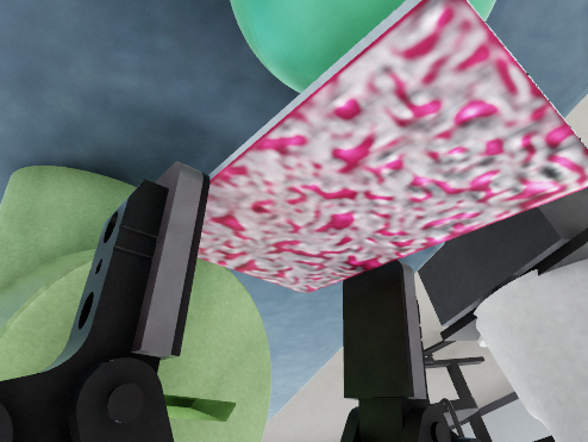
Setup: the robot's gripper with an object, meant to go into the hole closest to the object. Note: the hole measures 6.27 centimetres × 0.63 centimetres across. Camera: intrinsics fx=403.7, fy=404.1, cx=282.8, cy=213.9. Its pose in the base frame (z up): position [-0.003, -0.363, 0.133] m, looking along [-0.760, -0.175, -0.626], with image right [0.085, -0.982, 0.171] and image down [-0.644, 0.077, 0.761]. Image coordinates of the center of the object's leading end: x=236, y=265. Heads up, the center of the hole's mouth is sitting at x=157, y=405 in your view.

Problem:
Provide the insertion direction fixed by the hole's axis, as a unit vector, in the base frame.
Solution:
[-0.65, 0.60, -0.47]

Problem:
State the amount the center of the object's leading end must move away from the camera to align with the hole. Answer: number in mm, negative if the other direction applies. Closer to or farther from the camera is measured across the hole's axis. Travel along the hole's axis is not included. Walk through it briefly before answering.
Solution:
Leading end at x=236, y=265, hole at x=157, y=405
Gap along the axis ≈ 20.5 mm
Pushed straight in, it lands at x=197, y=267
Its miss has a component of 9.6 px farther from the camera
Scale that way ≈ 2.67 px/mm
Offset = 9.6 / 2.67 = 3.6 mm
So: -3.6

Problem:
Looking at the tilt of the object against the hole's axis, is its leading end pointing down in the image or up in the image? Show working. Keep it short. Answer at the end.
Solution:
Leading end at x=236, y=265
50 mm back along its center line: x=361, y=197
If it were straight, that would be at x=381, y=259
The difference has a component of 54.1 px up in the image
At about 4.27 px/mm, that's 54.1 / 4.27 = 12.7 mm
Its rear end leans asin(12.7 / 50) = 15° that way, so its leading end points down in the image
So: down

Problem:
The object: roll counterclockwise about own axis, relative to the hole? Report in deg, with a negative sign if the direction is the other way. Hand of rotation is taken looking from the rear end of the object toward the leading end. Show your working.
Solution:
Across its leading end, its midline runs from x=235, y=273 to x=237, y=258
Matched to the hole, that would run from x=235, y=273 to x=237, y=258
So it's rolled about 0°
So: 0

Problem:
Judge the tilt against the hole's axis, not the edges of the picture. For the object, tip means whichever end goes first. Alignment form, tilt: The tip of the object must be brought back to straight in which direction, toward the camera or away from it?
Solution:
The tip must be brought back 8° toward the camera.

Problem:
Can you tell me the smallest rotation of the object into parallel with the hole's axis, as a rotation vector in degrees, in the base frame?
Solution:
[-7, -13, -8]

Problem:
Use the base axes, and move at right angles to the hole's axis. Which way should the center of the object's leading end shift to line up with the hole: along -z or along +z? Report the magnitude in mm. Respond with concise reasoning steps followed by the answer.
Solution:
Move down in the image ≈ 43.5 mm, along [-0.38, 0.27, 0.88]
Move farther from the camera ≈ -3.6 mm, along [-0.66, -0.75, -0.05]
z: 43.5 × 0.88 + -3.6 × -0.05 = 38.5 mm
So: +z, 38.5 mm

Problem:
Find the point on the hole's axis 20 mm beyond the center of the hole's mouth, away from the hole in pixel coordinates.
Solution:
x=195, y=420

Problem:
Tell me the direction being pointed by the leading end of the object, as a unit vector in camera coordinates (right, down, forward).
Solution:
[-0.64, 0.39, 0.66]

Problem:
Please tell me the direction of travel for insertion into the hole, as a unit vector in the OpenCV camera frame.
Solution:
[-0.72, 0.11, 0.68]

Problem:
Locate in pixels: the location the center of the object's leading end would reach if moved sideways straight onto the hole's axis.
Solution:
x=196, y=421

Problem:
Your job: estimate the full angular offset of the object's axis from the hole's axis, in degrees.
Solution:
17 degrees
